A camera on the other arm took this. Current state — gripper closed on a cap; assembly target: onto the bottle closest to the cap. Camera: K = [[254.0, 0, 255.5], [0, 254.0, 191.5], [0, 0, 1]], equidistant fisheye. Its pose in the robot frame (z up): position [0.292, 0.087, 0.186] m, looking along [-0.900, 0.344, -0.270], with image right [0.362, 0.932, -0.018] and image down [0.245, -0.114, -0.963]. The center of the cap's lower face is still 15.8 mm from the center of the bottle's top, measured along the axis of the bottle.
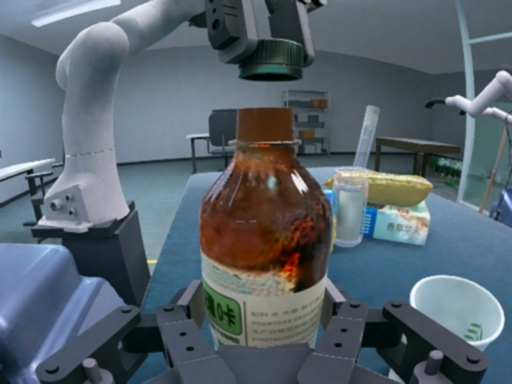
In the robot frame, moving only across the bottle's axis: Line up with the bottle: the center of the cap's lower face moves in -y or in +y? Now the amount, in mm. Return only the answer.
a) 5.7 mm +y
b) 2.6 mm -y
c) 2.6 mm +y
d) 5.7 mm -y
d
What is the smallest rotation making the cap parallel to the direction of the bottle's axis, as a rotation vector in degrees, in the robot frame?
[0, -2, 0]
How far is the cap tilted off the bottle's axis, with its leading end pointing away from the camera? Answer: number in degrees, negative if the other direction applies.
2
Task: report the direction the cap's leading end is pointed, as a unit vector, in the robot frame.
[-0.04, -0.01, -1.00]
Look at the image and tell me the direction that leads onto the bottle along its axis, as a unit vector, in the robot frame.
[0.00, 0.00, -1.00]
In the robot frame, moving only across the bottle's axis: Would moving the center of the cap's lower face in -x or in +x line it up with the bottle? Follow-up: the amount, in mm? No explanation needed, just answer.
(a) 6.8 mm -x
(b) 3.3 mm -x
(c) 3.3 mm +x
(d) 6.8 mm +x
d
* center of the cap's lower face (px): [270, 77]
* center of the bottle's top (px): [265, 109]
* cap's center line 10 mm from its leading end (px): [270, 57]
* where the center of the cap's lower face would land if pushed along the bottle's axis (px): [270, 109]
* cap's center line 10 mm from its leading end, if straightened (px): [269, 58]
